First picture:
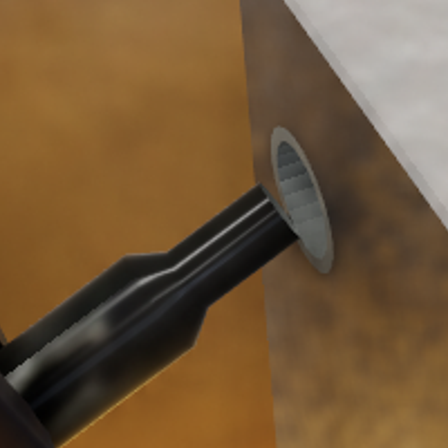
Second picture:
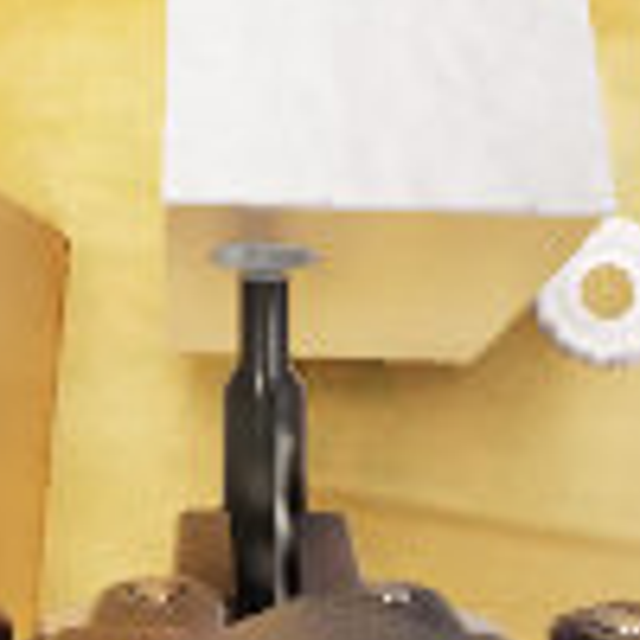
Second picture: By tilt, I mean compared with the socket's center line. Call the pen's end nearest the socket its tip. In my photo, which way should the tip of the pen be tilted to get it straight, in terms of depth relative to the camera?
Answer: Away from the camera
